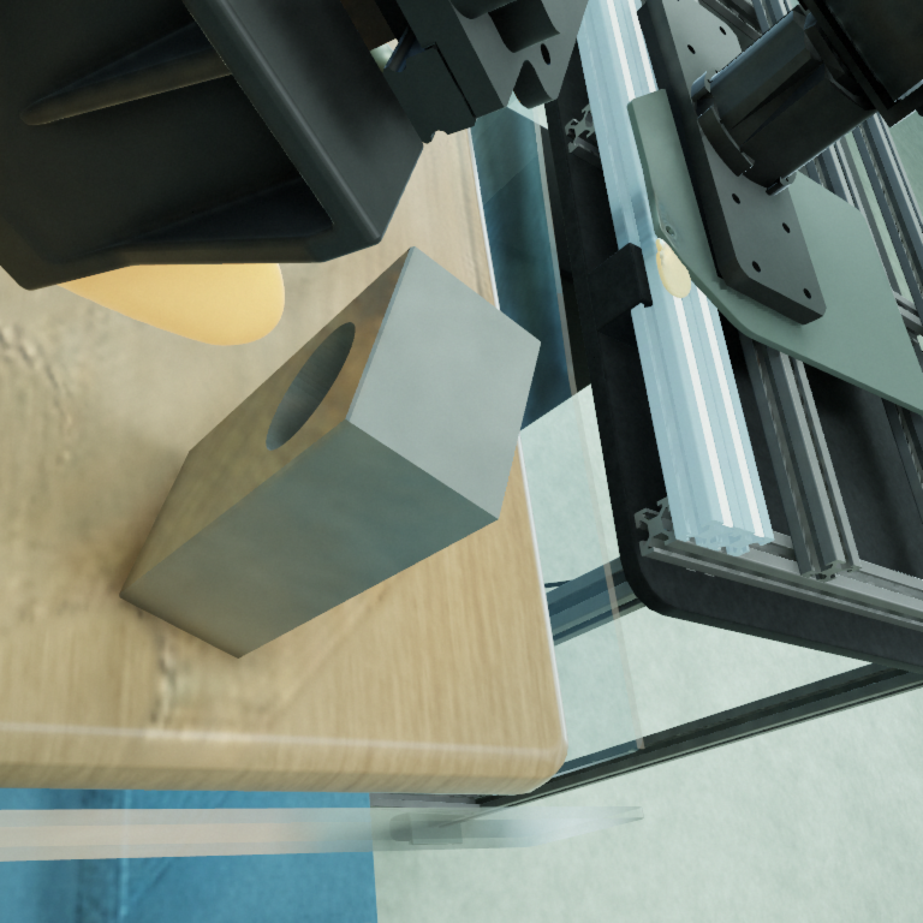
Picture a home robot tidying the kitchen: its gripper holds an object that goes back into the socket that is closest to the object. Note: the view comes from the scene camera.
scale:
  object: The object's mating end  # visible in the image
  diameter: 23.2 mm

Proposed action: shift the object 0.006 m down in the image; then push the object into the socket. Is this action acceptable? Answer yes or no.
No. Swing the object's back end 3° down in the image, pivoting on its leading end. Then make that move, and guide it straight in.
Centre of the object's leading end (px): [274, 325]
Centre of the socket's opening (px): [309, 385]
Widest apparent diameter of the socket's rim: 152 px
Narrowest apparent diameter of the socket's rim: 35 px
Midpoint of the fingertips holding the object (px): [55, 192]
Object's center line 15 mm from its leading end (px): [206, 273]
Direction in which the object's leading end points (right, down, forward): [0.73, 0.56, 0.39]
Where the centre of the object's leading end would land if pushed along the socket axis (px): [327, 361]
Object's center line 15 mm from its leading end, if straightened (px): [203, 277]
